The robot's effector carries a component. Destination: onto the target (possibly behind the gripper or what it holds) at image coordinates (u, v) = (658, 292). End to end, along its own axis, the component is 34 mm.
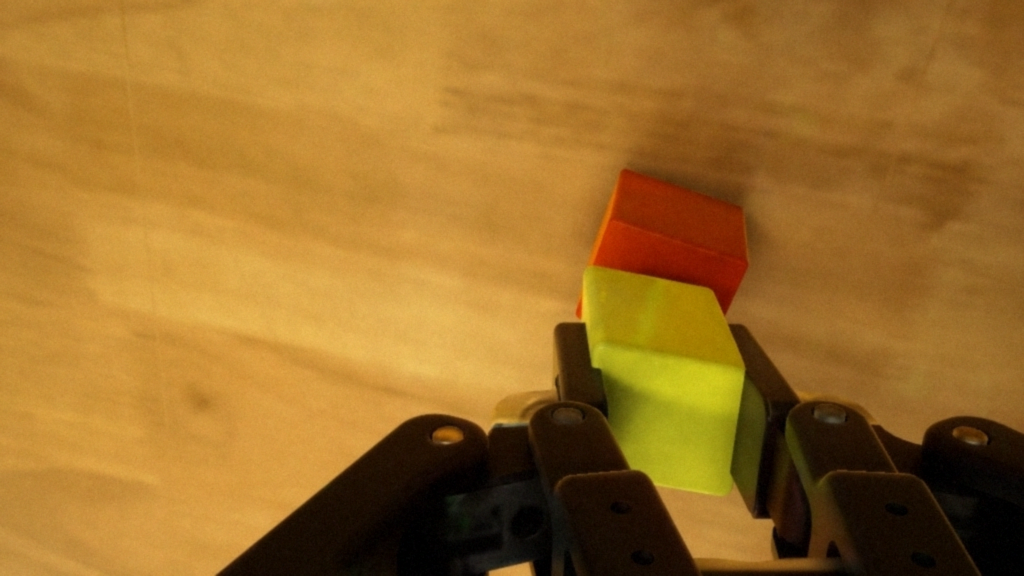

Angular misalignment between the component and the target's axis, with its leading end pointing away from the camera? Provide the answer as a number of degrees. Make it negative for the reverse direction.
+3
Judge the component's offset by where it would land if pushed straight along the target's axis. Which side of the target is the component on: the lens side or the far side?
the far side
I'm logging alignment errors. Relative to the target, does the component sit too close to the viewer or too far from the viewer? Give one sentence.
It sits too far from the viewer.
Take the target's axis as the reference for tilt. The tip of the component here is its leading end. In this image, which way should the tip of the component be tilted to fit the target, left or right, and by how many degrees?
Right, 10 degrees
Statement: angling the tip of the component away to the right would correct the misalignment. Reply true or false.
true
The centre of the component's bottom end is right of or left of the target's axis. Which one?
Left
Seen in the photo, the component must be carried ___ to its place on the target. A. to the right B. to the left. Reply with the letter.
A
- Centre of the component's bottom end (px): (644, 333)
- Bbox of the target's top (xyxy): [572, 215, 751, 363]
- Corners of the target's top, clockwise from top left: (610, 215), (751, 263), (702, 363), (572, 318)
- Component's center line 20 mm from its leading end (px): (656, 383)
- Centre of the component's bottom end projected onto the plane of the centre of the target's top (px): (648, 302)
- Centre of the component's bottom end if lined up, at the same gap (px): (655, 322)
